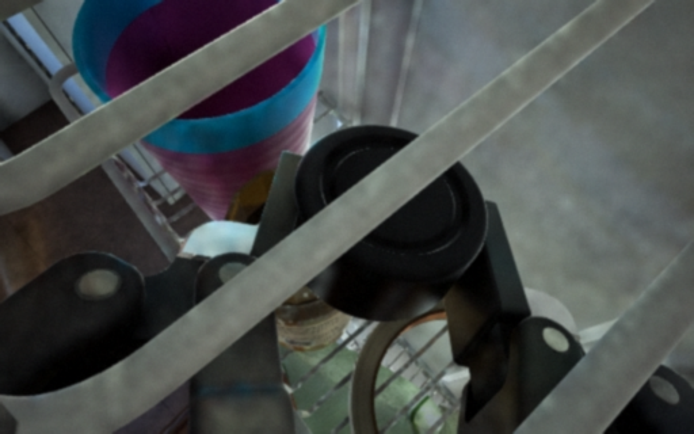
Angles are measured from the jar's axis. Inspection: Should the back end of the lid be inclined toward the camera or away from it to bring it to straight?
The back end should be inclined 13° toward the camera.
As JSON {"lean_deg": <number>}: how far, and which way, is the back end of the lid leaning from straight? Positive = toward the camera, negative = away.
{"lean_deg": -13}
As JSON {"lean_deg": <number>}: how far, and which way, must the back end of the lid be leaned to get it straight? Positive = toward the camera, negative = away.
{"lean_deg": 13}
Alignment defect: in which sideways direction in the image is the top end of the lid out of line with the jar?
Right
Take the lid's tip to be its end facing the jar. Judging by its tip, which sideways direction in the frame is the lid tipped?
Left
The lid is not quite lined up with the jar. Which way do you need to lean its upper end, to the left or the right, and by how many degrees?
To the left, 10°
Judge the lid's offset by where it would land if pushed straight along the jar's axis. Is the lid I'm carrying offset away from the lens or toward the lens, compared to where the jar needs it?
It's offset toward the lens.
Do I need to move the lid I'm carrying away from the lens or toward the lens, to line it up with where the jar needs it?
I need to move it away from the lens.
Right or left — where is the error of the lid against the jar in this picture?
Right
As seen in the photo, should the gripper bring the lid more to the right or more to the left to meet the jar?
It should bring it more to the left.
